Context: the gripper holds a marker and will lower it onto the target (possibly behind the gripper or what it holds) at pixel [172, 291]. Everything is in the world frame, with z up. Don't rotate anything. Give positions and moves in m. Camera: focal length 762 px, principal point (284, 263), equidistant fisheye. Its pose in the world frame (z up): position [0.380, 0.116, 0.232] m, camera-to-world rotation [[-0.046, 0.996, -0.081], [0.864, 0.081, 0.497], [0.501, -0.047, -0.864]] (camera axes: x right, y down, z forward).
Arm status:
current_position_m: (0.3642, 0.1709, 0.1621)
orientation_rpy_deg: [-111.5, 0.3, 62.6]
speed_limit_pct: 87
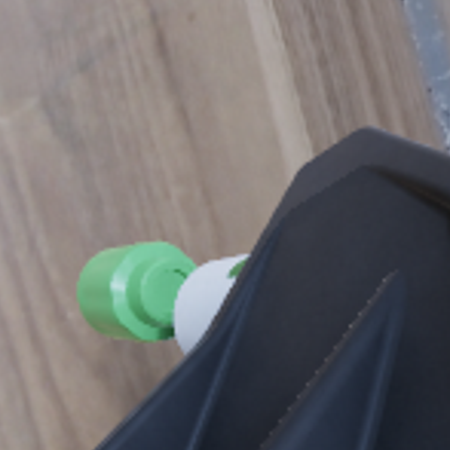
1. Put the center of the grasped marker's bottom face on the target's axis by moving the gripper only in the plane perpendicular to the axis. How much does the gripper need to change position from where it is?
(-0.0038, -0.0041, 0.0000)

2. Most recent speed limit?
87%
